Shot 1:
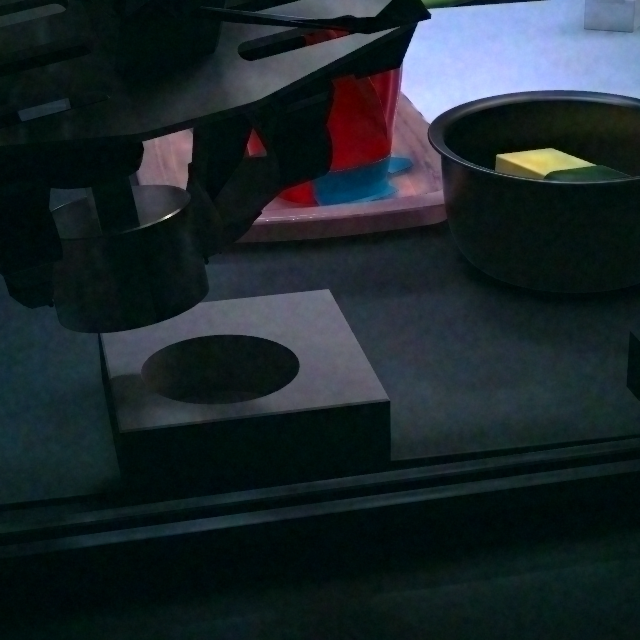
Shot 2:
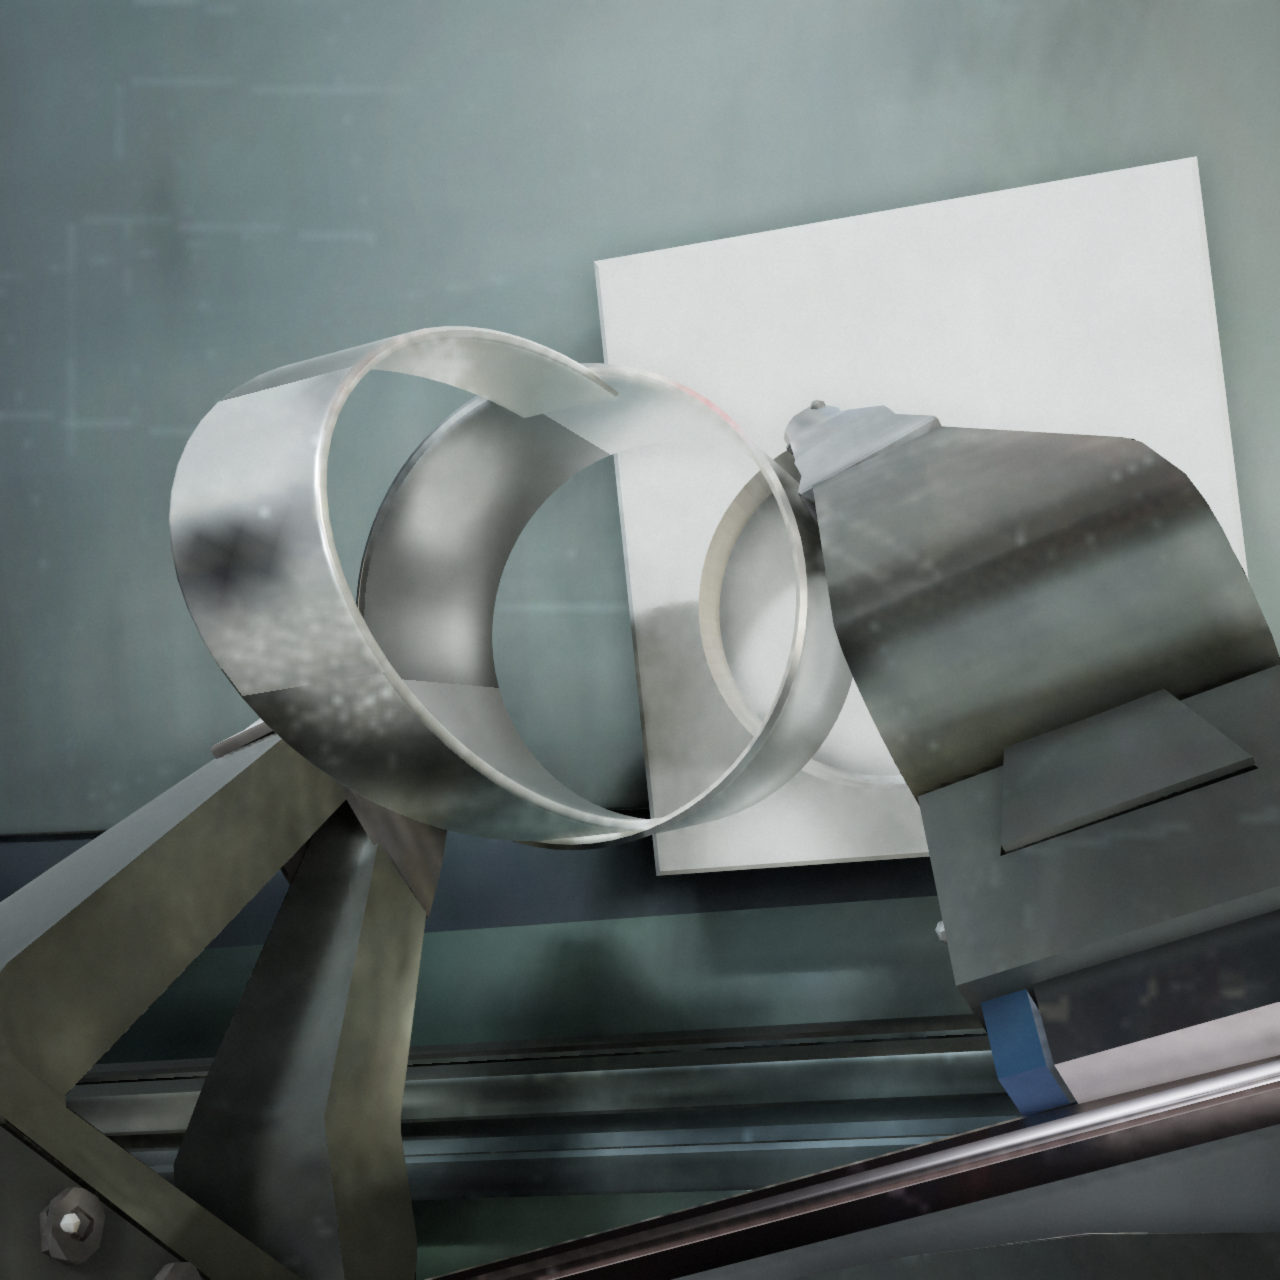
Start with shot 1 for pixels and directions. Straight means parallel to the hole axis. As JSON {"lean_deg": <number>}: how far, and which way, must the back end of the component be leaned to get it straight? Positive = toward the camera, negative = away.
{"lean_deg": 3}
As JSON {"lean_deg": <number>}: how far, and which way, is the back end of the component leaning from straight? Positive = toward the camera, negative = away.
{"lean_deg": -3}
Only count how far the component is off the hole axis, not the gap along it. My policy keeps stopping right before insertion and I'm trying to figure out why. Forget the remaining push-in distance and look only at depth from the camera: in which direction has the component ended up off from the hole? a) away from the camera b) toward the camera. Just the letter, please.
b
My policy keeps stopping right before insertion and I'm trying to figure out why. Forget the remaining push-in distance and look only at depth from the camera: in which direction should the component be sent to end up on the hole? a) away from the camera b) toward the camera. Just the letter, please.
a
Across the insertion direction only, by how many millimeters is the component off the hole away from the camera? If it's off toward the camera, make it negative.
-3.9 mm
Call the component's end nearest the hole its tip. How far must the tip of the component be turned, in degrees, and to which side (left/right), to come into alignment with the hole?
8 degrees, left
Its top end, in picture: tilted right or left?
left
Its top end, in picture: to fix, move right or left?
right
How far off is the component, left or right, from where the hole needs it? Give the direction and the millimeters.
26.9 mm left
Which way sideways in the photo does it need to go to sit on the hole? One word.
right
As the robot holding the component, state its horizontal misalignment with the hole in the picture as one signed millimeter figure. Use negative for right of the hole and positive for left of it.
+26.9 mm
